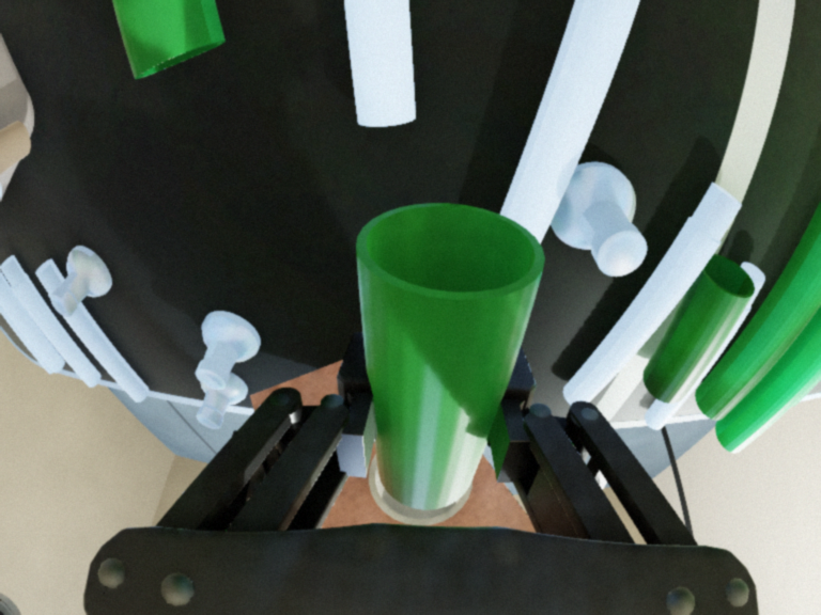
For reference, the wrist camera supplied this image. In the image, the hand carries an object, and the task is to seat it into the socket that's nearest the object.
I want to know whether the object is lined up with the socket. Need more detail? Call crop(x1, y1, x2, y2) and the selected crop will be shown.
crop(290, 160, 710, 580)
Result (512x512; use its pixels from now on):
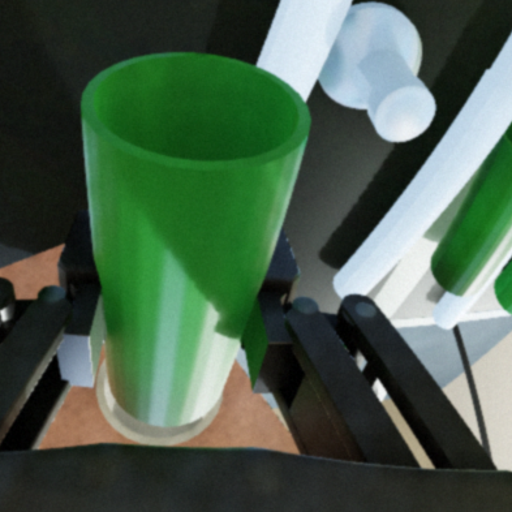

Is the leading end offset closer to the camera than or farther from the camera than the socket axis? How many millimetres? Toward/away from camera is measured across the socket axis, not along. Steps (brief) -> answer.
Leading end at (166, 372), socket at (159, 385)
Gap along the axis ≈ 24.5 mm
Pushed straight in, it lands at (163, 401)
Its miss has a component of 15.3 px closer to the camera
Scale that way ≈ 2.96 px/mm
Offset = 15.3 / 2.96 = 5.2 mm
Final answer: closer, 5.2 mm

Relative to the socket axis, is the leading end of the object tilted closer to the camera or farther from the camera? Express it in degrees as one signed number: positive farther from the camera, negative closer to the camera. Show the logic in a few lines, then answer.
Leading end at (166, 372)
50 mm back along its center line: (181, 245)
If it were straight, that would be at (177, 262)
The difference has a component of 16.8 px farther from the camera
At about 4.71 px/mm, that's 16.8 / 4.71 = 3.6 mm
Its rear end leans asin(3.6 / 50) = 4° that way, so its leading end points closer to the camera
Final answer: -4

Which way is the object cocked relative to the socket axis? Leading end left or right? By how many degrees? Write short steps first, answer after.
Leading end at (166, 372)
50 mm back along its center line: (181, 245)
If it were straight, that would be at (177, 262)
The difference has a component of 3.0 px right
At about 5.91 px/mm, that's 3.0 / 5.91 = 0.5 mm
Its rear end leans asin(0.5 / 50) = 1° that way, so its leading end points left
Final answer: left, 1 deg
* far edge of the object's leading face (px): (170, 324)
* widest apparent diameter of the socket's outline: 111 px
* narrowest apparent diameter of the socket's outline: 100 px
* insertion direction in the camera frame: [0.00, 0.72, 0.69]
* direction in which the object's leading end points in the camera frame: [-0.02, 0.77, 0.64]
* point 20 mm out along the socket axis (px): (161, 361)
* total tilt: 4 deg
